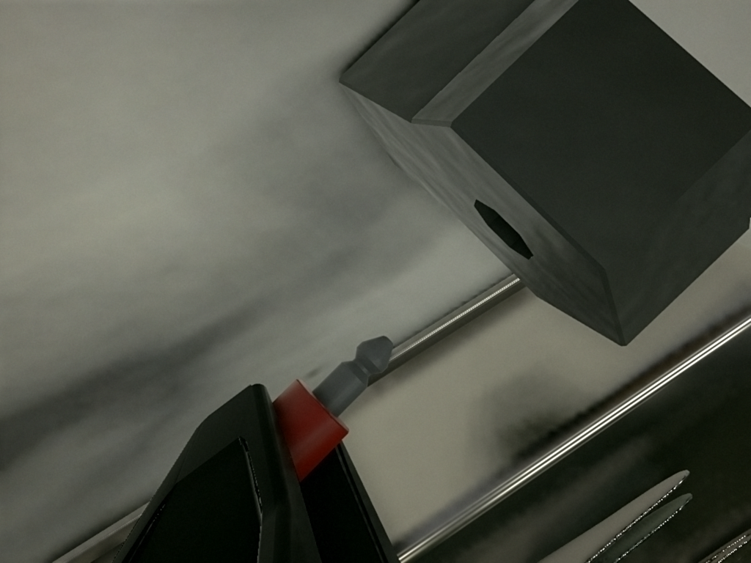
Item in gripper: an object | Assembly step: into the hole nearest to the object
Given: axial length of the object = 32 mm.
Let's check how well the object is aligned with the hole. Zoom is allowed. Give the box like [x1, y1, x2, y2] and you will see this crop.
[130, 50, 570, 490]
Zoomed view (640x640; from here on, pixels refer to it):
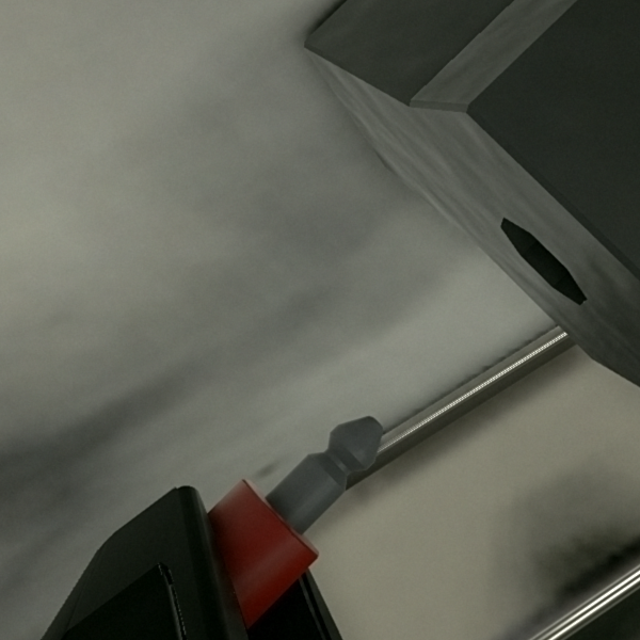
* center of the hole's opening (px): (542, 262)
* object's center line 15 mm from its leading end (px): (283, 515)
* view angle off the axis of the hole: 78°
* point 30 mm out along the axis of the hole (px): (346, 449)
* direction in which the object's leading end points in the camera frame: [0.71, -0.69, 0.14]
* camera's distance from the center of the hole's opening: 9.9 cm
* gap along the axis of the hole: 25.6 mm
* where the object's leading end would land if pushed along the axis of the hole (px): (538, 267)

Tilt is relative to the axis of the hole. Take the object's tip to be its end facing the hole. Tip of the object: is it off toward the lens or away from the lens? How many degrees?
Away from the lens, 8°

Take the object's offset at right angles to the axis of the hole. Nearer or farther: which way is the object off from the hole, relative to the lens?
Farther
